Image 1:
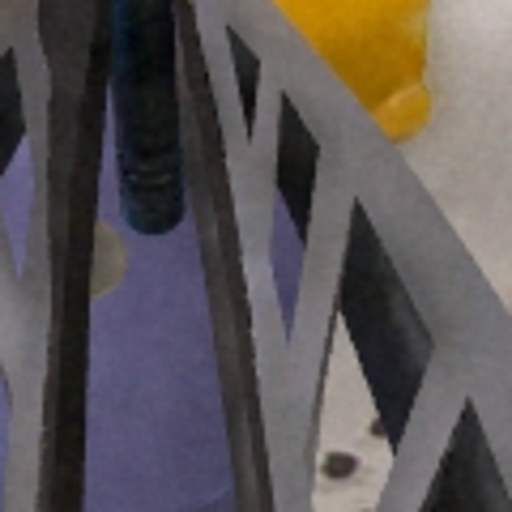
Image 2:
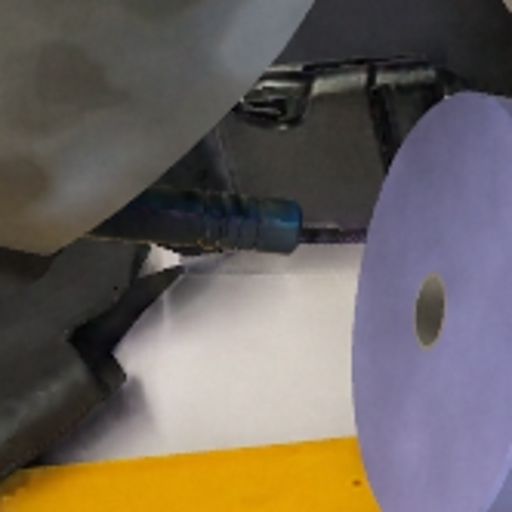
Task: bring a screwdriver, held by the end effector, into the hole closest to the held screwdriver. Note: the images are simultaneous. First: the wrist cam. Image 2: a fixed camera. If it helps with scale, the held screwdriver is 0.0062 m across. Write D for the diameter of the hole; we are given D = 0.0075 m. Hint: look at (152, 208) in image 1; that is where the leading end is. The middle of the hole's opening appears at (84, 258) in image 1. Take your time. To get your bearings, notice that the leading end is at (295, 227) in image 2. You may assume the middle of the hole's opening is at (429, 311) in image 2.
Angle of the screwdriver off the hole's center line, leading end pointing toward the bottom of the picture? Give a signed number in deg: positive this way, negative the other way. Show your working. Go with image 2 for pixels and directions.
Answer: Leading end at (295, 227)
10 mm back along its center line: (206, 219)
If it were straight, that would be at (207, 214)
The difference has a component of 4.3 px toward the bottom of the picture
At about 9.31 px/mm, that's 4.3 / 9.31 = 0.5 mm
Its tail end leans asin(0.5 / 10) = 3° that way, so its leading end points toward the top of the picture
Answer: -3

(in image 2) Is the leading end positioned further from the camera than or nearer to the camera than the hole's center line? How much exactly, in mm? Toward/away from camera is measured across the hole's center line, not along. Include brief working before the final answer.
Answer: Image 2: leading end at (295, 227), hole at (429, 311)
Image 1: leading end at (152, 208), hole at (84, 258)
Let g be the gap along the axis, d the offset away from image 2's camera, and s the offset downward in image 2
s ≈ -7.0 mm
In image 2 it looks 15.4 mm out along the axis: 0.92 g + 0.4 d + 0.01 s = 15.4
In image 1 it looks 6.6 mm across the axis (right is positive): 0.87 d - 0.5 s = 6.6
Solving: g = 15.3 mm, d = 3.6 mm
Answer: Further, 3.6 mm

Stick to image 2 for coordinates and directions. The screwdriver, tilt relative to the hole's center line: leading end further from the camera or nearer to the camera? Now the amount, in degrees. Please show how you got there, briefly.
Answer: If it were straight, the screwdriver would be seen about 73° from end-on
It's seen about 74° from end-on
Its tail end leans 74 - 73 = 1° further from the camera, so its leading end points nearer to the camera
Answer: Nearer, 1°

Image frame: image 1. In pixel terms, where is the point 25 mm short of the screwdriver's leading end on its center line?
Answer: (143, 27)

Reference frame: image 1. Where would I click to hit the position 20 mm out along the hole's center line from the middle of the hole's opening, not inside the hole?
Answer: (75, 142)

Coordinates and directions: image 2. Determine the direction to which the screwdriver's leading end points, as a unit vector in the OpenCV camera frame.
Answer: [0.96, 0.12, 0.25]

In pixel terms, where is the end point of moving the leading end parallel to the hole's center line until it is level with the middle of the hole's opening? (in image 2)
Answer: (424, 246)

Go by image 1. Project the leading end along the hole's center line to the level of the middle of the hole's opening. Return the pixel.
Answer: (154, 296)

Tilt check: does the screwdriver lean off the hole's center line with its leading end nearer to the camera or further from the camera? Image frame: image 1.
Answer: Nearer

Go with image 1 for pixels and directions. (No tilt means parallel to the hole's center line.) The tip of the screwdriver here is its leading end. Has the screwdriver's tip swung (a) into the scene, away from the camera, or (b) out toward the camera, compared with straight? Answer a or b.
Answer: b
